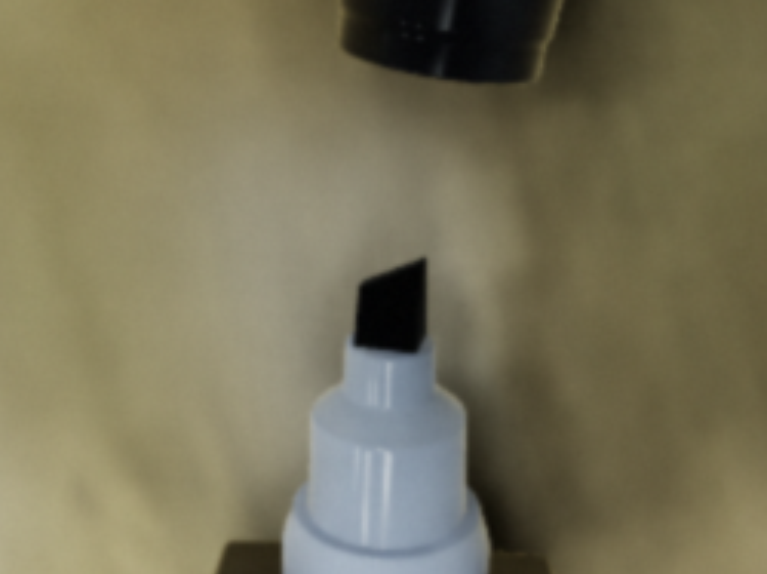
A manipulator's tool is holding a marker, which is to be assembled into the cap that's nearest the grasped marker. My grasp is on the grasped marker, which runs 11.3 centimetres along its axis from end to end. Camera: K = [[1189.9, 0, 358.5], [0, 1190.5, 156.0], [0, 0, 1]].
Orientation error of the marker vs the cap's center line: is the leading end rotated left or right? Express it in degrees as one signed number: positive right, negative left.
-8
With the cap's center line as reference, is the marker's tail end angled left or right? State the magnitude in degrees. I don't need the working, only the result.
8 degrees right
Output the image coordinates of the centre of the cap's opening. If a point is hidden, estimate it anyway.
(437, 61)
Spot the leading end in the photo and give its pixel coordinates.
(404, 258)
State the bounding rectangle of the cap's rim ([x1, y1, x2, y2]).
[351, 42, 523, 82]
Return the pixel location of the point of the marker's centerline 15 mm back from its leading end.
(399, 440)
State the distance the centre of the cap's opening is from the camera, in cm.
8.9 cm
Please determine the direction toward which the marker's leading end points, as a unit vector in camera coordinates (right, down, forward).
[0.02, -0.97, -0.25]
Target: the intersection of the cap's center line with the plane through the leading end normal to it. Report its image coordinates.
(405, 245)
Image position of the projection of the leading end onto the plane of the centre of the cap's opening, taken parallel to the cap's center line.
(436, 68)
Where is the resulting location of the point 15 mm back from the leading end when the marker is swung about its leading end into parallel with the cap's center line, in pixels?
(373, 438)
